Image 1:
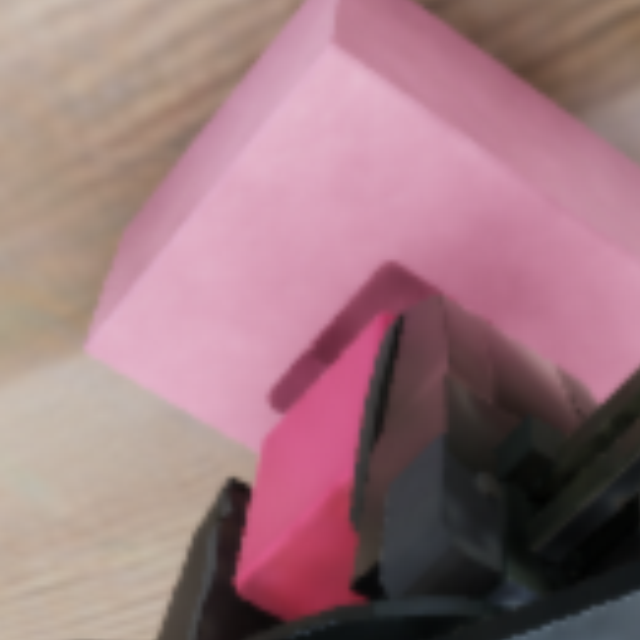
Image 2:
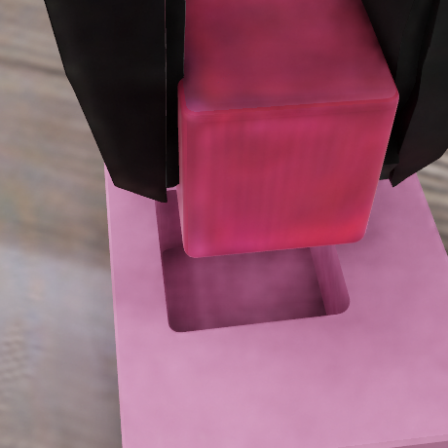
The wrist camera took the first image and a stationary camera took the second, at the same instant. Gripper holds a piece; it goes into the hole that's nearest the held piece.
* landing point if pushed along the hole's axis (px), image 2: (258, 237)
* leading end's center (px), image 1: (407, 432)
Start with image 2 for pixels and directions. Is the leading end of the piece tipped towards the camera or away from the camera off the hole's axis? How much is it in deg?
towards, 1°
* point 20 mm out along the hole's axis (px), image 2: (254, 170)
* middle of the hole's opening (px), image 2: (248, 249)
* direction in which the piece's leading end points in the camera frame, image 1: [0.02, -0.47, 0.88]
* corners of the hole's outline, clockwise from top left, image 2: (153, 189), (316, 177), (354, 314), (169, 333)
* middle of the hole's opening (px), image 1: (413, 388)
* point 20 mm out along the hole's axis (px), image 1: (411, 482)
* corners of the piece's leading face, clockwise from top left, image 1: (385, 303), (566, 422), (427, 544), (252, 440)
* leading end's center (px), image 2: (263, 186)
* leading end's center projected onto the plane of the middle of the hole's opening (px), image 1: (408, 370)
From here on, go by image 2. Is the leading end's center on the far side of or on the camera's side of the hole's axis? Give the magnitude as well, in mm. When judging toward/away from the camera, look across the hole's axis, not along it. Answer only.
far side, 2.9 mm
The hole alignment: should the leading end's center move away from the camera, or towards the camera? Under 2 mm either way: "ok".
towards
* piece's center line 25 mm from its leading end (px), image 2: (273, 63)
